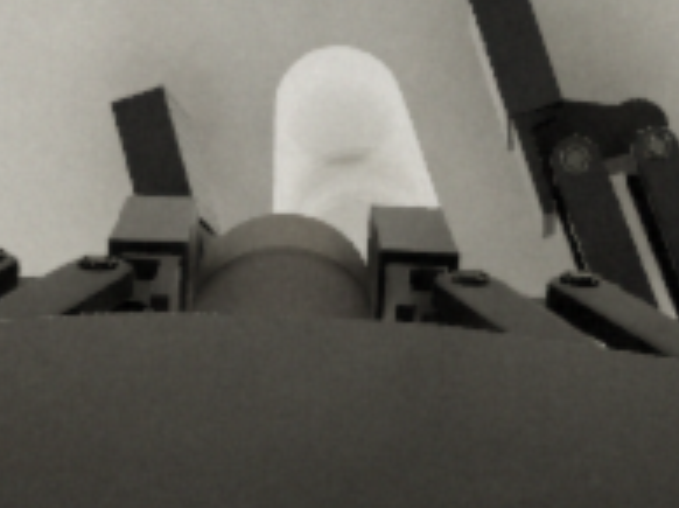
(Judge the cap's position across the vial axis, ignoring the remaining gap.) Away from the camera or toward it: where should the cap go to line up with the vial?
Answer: Toward it
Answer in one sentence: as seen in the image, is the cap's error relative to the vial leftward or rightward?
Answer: Its error is leftward.
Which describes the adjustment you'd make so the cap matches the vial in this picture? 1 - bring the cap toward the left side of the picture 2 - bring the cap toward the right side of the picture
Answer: 2
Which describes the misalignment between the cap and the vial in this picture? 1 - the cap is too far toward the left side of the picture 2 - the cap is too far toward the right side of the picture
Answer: 1
